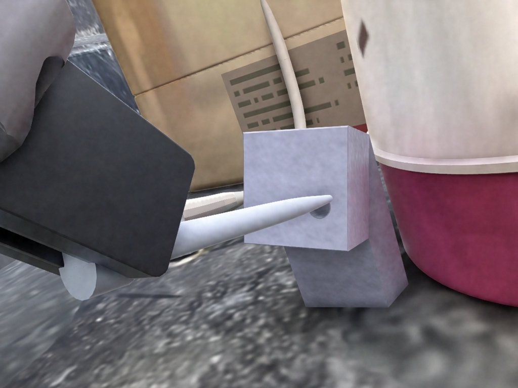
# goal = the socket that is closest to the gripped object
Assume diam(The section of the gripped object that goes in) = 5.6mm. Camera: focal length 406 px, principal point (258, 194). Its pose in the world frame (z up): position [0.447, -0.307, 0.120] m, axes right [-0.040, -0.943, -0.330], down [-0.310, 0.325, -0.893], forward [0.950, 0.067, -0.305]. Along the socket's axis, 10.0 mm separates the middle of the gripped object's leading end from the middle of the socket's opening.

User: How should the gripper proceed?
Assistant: Swing the gripped object's rear end 2 deg toward the top of the picture and 8 deg to the near side, pivoting on its leading end. Shift the gripped object 2 mm toward the bottom of the picture and 7 mm to the far side. Then push it straight in.

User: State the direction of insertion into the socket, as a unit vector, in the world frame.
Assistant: [0.84, -0.38, -0.39]

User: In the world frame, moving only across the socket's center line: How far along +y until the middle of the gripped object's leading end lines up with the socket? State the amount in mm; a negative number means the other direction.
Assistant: 7

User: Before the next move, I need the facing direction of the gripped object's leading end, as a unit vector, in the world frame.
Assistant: [0.79, -0.51, -0.34]

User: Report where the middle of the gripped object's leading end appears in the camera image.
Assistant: (329, 198)

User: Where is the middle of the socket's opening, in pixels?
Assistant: (319, 206)

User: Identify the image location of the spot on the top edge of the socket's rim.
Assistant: (316, 195)

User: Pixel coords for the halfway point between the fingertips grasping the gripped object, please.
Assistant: (142, 218)

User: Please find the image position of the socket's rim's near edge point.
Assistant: (329, 204)

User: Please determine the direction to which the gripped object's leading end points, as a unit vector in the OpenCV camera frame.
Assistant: [0.57, -0.11, 0.82]

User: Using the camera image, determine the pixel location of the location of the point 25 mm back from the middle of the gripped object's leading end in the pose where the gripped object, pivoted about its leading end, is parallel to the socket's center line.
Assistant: (301, 203)

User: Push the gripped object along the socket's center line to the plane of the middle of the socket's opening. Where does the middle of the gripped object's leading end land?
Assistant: (338, 197)
